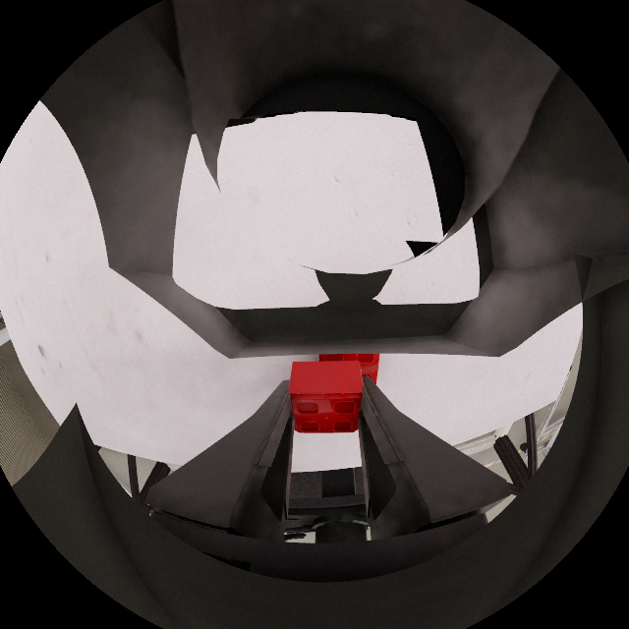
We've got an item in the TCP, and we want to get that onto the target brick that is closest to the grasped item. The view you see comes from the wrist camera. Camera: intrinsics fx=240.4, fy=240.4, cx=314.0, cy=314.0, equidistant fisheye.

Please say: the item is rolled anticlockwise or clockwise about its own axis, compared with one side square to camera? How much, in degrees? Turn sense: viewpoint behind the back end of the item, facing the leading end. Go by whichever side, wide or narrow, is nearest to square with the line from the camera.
0 degrees
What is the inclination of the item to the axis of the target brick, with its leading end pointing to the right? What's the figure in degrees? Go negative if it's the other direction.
1
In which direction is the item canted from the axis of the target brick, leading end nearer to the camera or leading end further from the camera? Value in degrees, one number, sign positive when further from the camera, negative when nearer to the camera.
-10
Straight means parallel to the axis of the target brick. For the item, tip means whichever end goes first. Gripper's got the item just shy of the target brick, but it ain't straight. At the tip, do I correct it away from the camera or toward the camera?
Away
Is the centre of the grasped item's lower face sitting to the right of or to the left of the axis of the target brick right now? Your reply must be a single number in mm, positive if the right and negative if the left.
-12.4
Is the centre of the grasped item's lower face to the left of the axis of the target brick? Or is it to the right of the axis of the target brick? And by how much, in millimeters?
12.4 mm left
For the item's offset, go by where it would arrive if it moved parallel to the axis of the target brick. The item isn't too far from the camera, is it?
Yes, it is.
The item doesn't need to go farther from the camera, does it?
No, it doesn't.
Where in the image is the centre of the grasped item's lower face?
x=326, y=383
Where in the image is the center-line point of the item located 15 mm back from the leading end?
x=326, y=407
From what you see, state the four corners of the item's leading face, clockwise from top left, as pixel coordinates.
x=292, y=361, x=359, y=360, x=354, y=401, x=297, y=401
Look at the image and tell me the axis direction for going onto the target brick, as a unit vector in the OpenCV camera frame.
[0.04, -0.37, 0.93]
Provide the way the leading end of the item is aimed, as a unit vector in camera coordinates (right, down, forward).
[0.03, -0.53, 0.84]
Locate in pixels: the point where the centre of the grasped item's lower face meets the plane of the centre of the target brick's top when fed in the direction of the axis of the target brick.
x=326, y=377
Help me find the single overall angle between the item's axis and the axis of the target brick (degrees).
10
